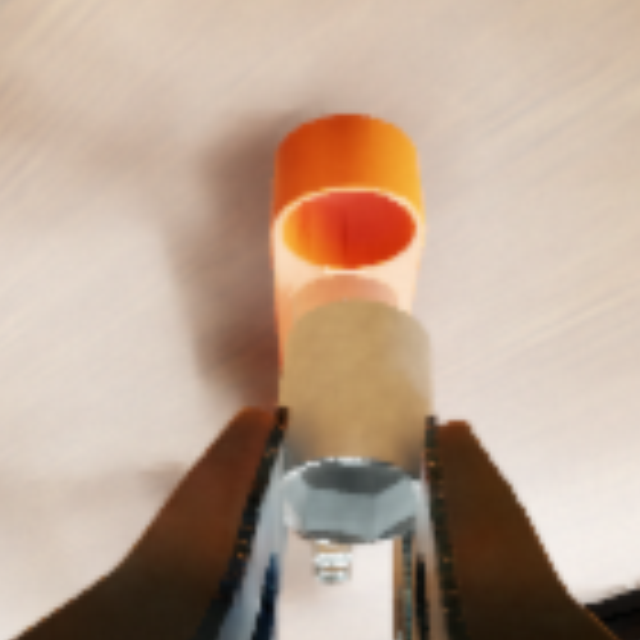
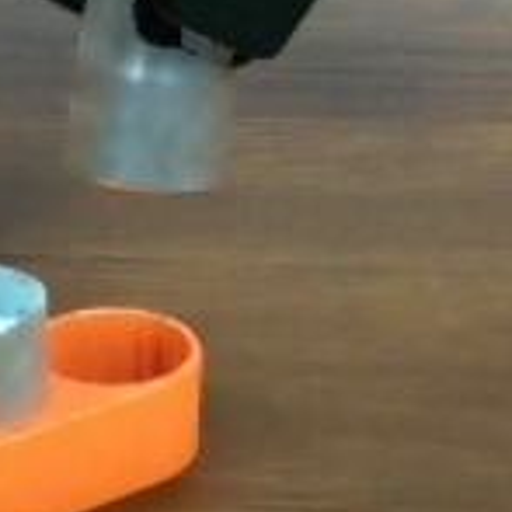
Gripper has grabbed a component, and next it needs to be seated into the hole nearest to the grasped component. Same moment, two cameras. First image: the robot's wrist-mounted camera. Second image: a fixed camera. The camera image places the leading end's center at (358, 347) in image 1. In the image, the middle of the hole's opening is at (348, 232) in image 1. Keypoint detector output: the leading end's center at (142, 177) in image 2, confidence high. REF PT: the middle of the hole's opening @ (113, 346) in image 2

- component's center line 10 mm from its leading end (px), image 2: (156, 76)
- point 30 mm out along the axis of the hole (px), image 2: (110, 64)
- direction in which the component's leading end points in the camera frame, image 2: [-0.14, 0.95, 0.29]
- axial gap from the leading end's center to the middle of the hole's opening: 18 mm
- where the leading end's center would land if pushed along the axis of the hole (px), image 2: (142, 338)
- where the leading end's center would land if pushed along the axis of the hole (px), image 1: (353, 215)
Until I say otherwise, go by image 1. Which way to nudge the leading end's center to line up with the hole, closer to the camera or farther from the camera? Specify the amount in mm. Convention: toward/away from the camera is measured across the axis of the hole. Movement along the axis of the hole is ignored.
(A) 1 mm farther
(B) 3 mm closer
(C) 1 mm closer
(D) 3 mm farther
D
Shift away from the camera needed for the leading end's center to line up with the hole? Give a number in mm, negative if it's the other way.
3
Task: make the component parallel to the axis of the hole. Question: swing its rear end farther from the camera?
yes
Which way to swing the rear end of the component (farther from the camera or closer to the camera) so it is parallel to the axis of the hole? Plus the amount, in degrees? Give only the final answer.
14 degrees farther
